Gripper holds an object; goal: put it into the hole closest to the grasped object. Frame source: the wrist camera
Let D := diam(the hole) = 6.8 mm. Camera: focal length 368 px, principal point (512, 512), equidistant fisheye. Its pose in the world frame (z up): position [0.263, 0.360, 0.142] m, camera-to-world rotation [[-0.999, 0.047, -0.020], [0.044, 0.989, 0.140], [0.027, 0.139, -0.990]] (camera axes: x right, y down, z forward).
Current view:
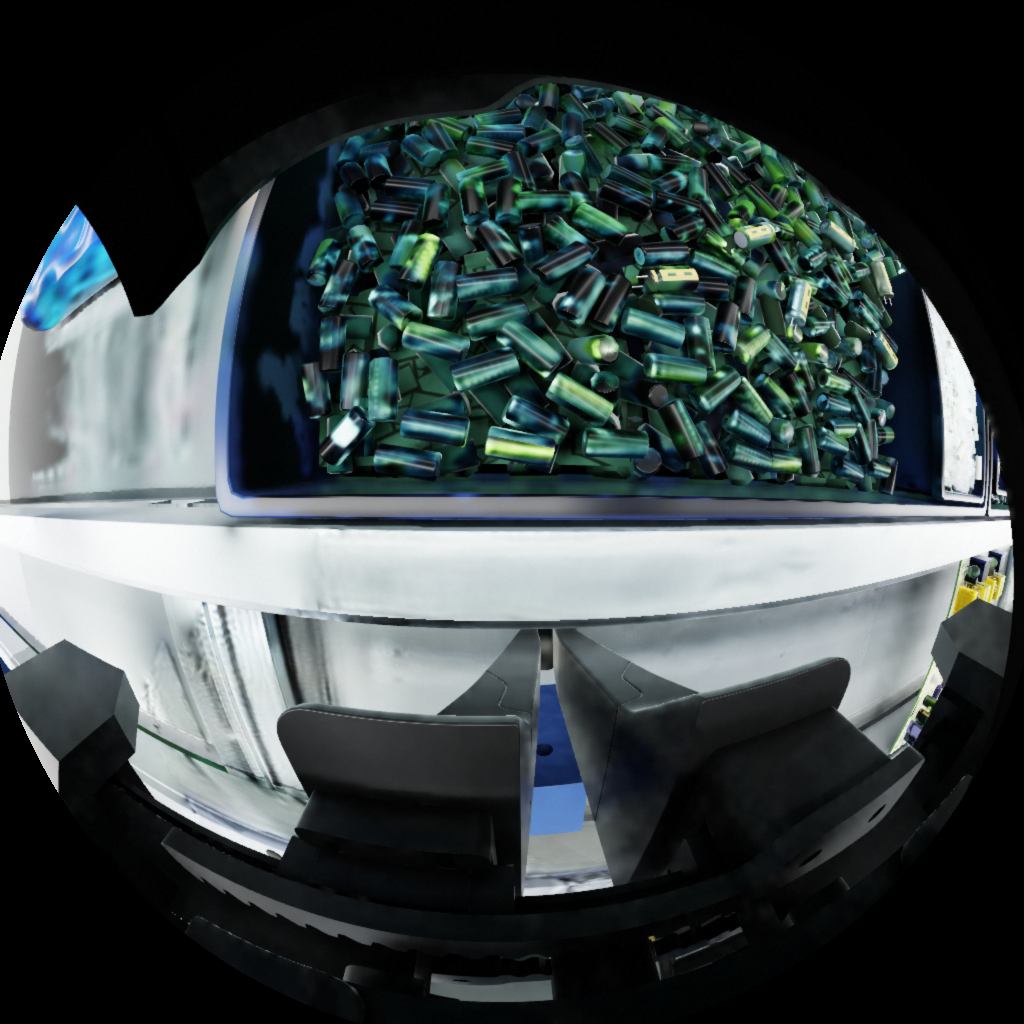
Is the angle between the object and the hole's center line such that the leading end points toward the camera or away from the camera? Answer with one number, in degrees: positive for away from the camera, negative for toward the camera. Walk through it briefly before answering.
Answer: Leading end at (545, 668)
10 mm back along its center line: (544, 635)
If it were straight, that would be at (544, 639)
The difference has a component of 4.2 px away from the camera
At about 1.58 px/mm, that's 4.2 / 1.58 = 2.7 mm
Its tail end leans asin(2.7 / 10) = 16° that way, so its leading end points toward the camera
Answer: -16

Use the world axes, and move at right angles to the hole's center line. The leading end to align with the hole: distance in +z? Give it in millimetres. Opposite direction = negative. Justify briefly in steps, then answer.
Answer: Move right ≈ -0.6 mm, along [-1.00, 0.00, 0.10]
Move away from the camera ≈ 4.8 mm, along [-0.10, 0.00, -1.00]
z: -0.6 × 0.1 + 4.8 × -1.0 = -4.9 mm
Answer: -4.9

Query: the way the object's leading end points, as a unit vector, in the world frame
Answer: [0.02, 0.96, 0.26]

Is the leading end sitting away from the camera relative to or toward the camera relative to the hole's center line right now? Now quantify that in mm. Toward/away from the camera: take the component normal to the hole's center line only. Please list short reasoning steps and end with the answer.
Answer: Leading end at (545, 668), hole at (543, 749)
Gap along the axis ≈ 39.8 mm
Pushed straight in, it lands at (545, 758)
Its miss has a component of 9.1 px toward the camera
Scale that way ≈ 1.9 px/mm
Offset = 9.1 / 1.9 = 4.8 mm
Answer: Toward, 4.8 mm

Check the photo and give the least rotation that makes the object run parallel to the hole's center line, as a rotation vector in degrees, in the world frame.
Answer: [-15, 0, 1]

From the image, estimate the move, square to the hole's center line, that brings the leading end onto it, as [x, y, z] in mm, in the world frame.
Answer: [0.1, 0.0, -4.8]
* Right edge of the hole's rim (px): (553, 749)
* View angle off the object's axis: 73°
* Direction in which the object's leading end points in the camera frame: [0.03, 0.99, -0.13]
